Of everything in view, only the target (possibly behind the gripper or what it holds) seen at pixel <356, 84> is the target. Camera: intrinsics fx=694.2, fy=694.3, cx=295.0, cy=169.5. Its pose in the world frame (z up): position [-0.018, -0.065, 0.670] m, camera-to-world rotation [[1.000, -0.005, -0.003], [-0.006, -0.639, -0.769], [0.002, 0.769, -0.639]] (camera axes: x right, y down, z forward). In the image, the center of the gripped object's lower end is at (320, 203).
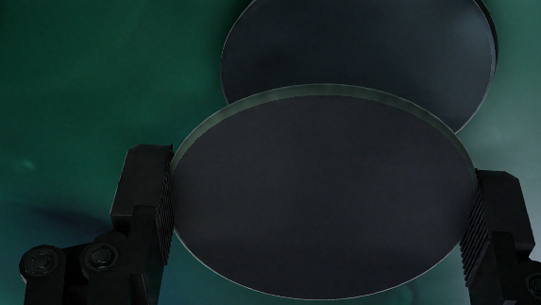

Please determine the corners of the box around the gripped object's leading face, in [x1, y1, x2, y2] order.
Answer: [166, 81, 475, 293]
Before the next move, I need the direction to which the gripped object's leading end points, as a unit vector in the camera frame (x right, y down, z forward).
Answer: [0.01, -0.71, 0.71]
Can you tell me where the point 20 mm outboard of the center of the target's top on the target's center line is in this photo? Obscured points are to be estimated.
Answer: (362, 148)
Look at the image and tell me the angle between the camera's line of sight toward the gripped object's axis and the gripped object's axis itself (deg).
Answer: 48 degrees
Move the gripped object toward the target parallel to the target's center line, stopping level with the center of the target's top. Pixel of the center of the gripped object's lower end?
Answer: (317, 95)
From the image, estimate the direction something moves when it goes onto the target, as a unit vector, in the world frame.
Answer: [0.00, 0.00, -1.00]
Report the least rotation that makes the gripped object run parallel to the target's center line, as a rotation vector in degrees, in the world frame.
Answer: [5, 1, 0]
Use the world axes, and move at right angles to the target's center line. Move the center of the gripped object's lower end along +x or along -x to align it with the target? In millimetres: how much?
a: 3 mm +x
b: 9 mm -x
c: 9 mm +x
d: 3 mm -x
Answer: c
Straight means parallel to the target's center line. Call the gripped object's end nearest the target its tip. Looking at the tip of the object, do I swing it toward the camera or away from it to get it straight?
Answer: Toward
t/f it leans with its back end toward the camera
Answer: true
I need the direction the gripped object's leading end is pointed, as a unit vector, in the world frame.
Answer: [0.02, -0.09, -1.00]
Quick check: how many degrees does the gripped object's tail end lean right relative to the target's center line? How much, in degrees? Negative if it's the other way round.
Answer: 0
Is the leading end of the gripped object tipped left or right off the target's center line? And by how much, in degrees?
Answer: 0 degrees
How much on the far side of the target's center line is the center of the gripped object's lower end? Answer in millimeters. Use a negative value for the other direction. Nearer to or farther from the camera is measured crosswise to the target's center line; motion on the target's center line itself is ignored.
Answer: 3
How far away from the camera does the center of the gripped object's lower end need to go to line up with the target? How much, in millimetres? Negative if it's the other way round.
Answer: -3
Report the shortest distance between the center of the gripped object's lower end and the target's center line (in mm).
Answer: 10 mm
